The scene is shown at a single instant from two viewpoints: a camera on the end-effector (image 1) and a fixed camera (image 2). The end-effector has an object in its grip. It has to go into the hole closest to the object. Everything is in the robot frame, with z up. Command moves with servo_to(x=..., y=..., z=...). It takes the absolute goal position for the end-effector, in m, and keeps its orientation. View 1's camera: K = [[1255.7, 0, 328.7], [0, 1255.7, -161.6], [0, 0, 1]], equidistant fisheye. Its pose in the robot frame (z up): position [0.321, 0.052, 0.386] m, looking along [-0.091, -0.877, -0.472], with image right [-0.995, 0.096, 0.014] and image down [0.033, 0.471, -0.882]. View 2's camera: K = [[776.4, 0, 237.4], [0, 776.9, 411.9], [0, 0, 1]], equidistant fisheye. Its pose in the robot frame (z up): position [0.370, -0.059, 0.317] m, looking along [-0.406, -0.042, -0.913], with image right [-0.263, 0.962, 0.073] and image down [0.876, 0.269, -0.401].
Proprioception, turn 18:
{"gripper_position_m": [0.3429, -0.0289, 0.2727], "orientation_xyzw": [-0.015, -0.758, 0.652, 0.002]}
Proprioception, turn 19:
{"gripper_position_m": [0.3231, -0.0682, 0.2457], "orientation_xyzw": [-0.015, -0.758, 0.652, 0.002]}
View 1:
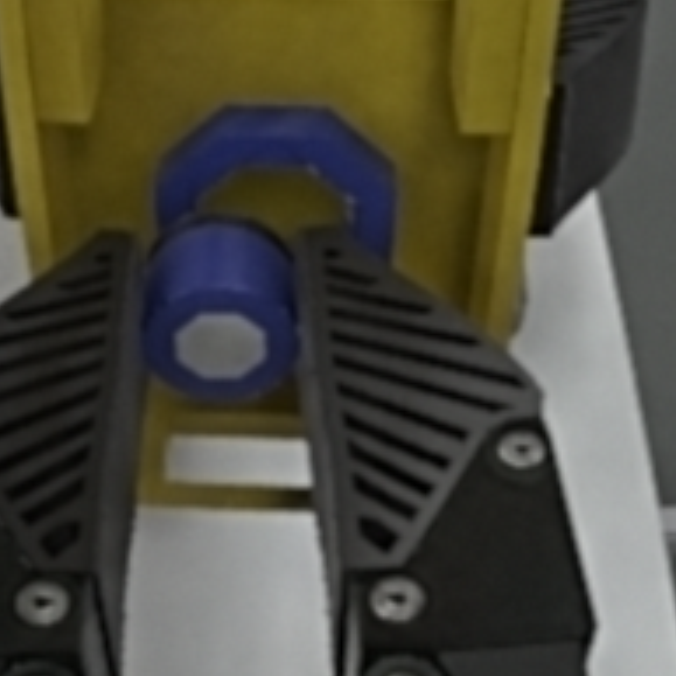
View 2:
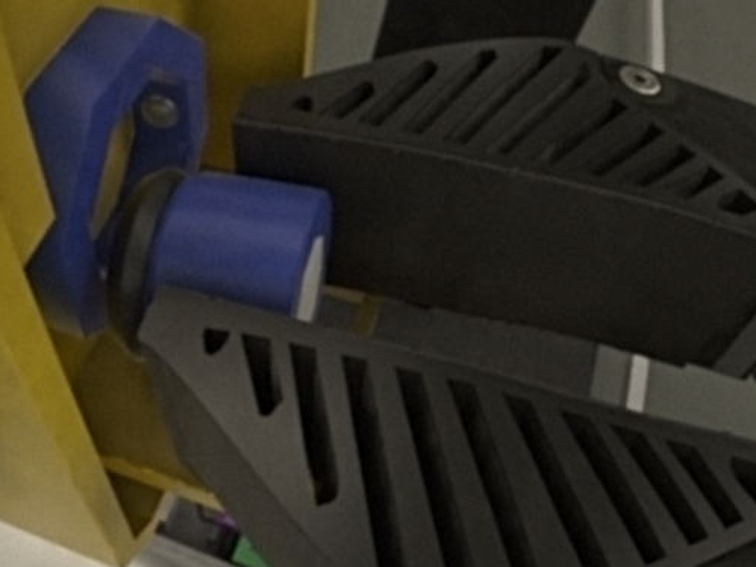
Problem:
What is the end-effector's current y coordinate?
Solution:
-0.0682 m

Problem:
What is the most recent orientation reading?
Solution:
[-0.015, -0.758, 0.652, 0.002]
